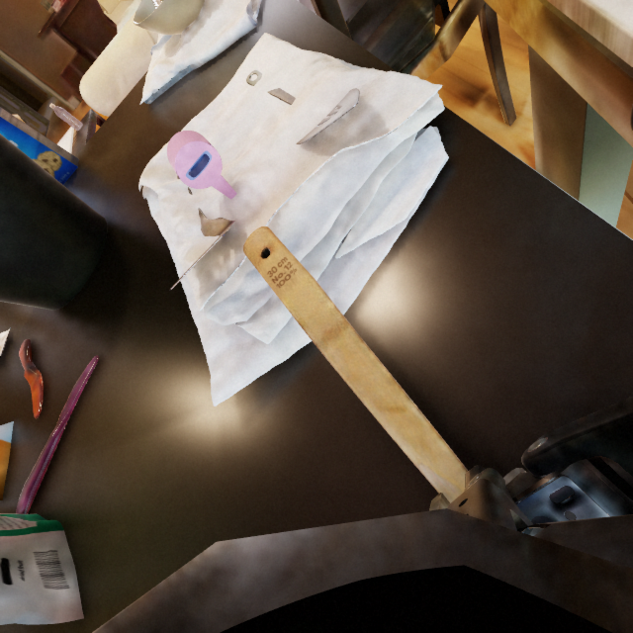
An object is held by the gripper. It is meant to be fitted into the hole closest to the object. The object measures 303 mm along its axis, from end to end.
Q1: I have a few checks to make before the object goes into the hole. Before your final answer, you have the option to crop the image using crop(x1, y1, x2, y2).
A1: crop(140, 120, 350, 330)
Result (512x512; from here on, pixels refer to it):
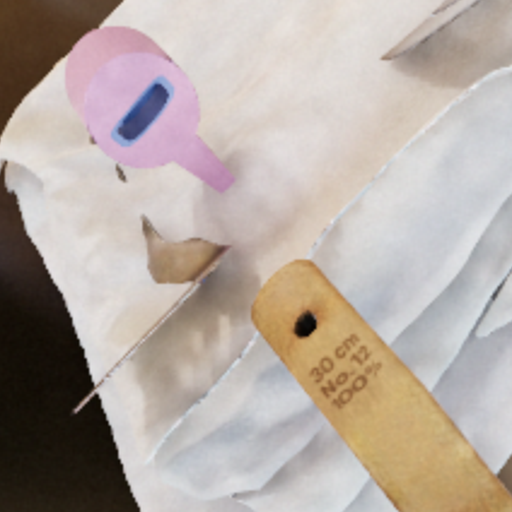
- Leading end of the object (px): (276, 284)
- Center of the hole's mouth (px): (144, 113)
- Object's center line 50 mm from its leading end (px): (375, 404)
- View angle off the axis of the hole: 23.1°
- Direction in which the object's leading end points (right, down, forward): [-0.55, -0.67, 0.51]
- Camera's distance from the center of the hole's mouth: 33.6 cm
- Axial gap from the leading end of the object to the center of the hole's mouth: 124.6 mm
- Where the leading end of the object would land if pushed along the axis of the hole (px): (144, 114)
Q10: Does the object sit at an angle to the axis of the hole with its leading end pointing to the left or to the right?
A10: Left
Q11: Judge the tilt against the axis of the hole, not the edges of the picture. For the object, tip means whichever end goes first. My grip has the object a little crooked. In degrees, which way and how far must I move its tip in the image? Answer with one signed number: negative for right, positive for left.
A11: -4.4°
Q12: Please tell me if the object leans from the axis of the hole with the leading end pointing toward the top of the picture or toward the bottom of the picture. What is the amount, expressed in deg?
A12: Up, 6.1°
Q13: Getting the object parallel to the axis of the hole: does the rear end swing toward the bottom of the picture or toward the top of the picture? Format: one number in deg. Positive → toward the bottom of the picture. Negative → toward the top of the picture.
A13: -6.1
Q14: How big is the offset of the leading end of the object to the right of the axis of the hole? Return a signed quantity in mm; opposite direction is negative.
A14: 0.2
